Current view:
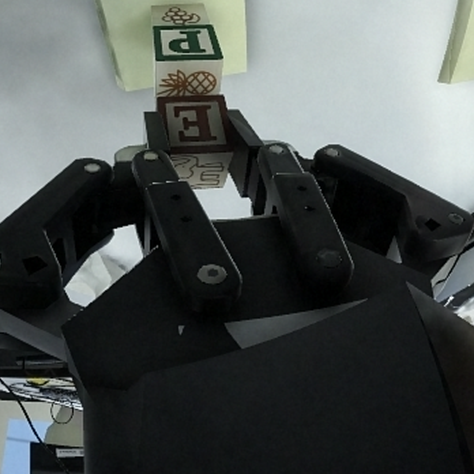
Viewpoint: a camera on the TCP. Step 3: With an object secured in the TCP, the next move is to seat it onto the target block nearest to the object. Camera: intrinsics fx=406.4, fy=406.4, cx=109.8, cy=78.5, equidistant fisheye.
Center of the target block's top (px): [188, 86]
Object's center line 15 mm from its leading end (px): [191, 143]
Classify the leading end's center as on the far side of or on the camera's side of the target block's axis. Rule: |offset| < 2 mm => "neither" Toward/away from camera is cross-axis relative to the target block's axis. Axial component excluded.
Far side
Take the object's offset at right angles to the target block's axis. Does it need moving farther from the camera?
No.
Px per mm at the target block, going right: 2.2
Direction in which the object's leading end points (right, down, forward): [0.01, -0.72, 0.70]
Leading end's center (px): [187, 116]
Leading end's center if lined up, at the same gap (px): [189, 94]
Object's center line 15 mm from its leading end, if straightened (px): [190, 140]
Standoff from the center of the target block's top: 5.3 mm
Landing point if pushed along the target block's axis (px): [186, 109]
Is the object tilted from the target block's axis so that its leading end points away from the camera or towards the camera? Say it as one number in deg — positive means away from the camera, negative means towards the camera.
-9.5
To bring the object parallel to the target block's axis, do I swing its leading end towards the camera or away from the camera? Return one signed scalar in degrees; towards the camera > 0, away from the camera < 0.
-9.5
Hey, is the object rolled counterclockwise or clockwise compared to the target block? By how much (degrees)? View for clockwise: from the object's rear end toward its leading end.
1.5 degrees clockwise
